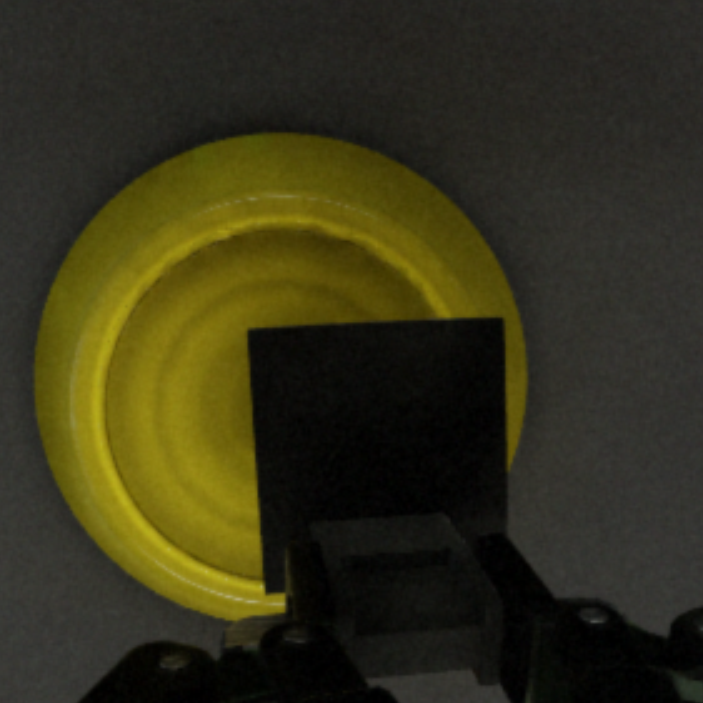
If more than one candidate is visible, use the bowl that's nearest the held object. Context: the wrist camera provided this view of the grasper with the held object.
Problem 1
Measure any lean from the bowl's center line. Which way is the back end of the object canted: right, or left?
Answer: It's canted right.

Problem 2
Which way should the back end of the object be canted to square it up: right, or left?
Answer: It should be canted left.

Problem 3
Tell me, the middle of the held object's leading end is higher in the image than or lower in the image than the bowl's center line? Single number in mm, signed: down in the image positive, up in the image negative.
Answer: 4

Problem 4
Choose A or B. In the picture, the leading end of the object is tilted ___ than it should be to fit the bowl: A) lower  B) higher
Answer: B

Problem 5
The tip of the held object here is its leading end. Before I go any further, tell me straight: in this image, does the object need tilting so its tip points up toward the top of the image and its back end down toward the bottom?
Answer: No

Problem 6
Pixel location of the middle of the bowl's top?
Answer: (282, 410)

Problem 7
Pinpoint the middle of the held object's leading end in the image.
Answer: (380, 452)

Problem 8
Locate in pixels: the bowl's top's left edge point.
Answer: (69, 411)

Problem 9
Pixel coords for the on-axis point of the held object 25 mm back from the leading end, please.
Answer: (400, 484)

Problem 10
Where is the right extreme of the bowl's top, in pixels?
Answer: (495, 412)

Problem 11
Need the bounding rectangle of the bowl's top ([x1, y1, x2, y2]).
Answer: [71, 192, 495, 613]

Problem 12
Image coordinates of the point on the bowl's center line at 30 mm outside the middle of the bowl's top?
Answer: (283, 427)

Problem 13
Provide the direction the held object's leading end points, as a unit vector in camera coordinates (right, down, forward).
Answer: [-0.03, -0.31, 0.95]

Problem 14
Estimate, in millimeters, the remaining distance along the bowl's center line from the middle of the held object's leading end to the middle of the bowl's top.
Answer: Can't tell exactly from nearly end-on: roughly 35 to 59 mm. A side view would help.

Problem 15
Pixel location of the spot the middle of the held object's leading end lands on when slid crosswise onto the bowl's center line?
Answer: (283, 434)

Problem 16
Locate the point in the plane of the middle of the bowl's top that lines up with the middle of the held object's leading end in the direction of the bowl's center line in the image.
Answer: (363, 424)
